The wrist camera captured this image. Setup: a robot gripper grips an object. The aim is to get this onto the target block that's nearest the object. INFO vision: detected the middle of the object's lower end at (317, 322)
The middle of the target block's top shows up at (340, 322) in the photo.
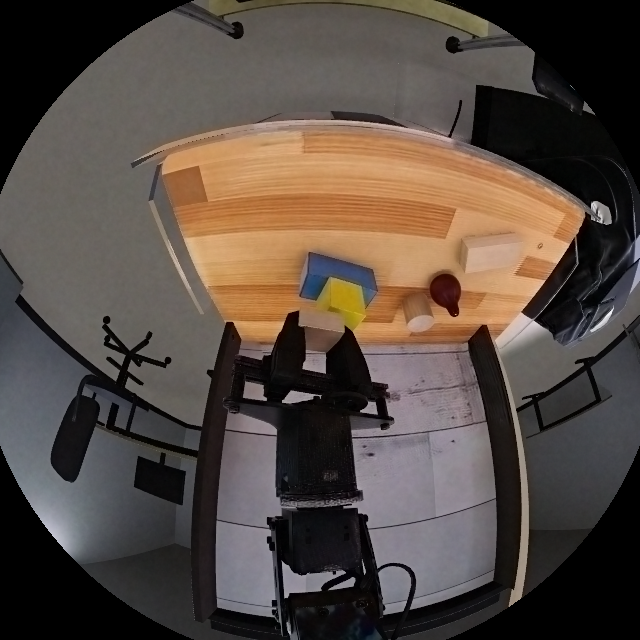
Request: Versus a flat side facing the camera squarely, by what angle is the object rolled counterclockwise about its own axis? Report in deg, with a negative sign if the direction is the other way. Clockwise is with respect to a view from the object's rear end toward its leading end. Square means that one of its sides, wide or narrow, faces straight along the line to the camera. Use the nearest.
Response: -12.6

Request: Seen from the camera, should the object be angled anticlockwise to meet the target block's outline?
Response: No

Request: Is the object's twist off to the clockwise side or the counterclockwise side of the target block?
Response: counterclockwise

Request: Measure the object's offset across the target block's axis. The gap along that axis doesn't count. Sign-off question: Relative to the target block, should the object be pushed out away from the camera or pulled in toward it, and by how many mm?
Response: Out away from the camera, 6.7 mm

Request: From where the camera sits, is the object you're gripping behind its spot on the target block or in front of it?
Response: In front
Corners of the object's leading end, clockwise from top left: (300, 306), (344, 313), (331, 336), (293, 330)
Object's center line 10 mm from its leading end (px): (316, 334)
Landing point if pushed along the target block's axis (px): (317, 317)

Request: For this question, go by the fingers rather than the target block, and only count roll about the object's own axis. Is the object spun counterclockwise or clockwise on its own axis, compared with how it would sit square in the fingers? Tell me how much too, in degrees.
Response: 9.5° counterclockwise
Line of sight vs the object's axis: 55.0°

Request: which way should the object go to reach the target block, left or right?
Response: right
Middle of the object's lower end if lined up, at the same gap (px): (340, 327)
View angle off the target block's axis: 54.0°
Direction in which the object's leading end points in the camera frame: [0.02, -0.81, 0.58]
